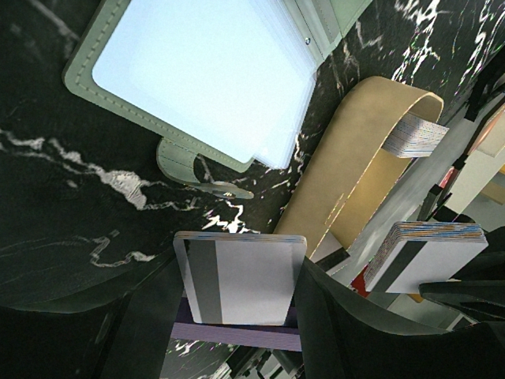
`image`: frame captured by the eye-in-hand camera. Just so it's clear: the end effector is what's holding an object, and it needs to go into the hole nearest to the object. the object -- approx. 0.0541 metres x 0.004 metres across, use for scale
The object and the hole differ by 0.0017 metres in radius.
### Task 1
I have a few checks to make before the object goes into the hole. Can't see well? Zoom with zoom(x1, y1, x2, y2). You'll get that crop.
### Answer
zoom(110, 159, 330, 379)
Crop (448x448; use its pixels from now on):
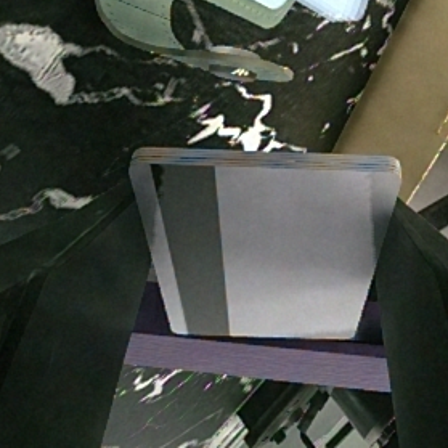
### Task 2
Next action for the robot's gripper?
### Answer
Swing the object's tail end 6° to the left and 4° nearer to the camera, pivoting on its leading end. Twist it 5° clockwise, as seen from its tail end. Move the object 13 mm to the right. Then guide it straight in.
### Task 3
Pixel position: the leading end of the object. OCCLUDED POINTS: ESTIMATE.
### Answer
(263,329)
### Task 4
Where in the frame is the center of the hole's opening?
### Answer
(305,325)
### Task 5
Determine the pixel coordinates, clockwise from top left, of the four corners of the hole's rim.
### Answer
(216,304), (399,321), (400,347), (212,328)
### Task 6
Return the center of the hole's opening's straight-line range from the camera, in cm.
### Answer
19.1 cm
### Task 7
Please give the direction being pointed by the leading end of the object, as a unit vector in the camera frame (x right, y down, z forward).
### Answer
[-0.04, 0.72, 0.69]
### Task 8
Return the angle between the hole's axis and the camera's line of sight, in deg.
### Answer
16°
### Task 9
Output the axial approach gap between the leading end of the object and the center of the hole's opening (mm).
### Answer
3 mm
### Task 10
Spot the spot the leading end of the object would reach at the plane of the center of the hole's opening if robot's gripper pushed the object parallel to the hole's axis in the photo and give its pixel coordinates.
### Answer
(264,333)
